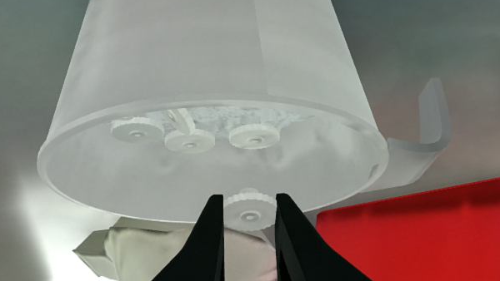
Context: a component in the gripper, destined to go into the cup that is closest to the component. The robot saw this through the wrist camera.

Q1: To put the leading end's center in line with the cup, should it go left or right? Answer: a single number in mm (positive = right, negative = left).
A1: -9.2
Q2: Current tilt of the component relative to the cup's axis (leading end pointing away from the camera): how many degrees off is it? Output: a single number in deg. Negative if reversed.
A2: 15
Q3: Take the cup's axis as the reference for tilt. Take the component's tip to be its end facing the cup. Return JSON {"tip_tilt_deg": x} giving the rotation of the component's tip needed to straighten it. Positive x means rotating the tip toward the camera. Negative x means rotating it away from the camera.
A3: {"tip_tilt_deg": 15}
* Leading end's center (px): [248, 193]
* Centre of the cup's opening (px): [214, 176]
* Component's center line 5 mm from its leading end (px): [249, 209]
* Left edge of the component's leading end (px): [239, 193]
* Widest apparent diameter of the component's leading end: 19 px
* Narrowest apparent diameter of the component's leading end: 11 px
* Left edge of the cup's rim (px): [52, 182]
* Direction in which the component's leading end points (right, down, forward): [-0.01, -0.77, 0.64]
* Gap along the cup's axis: 5.3 mm
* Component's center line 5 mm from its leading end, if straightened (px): [249, 211]
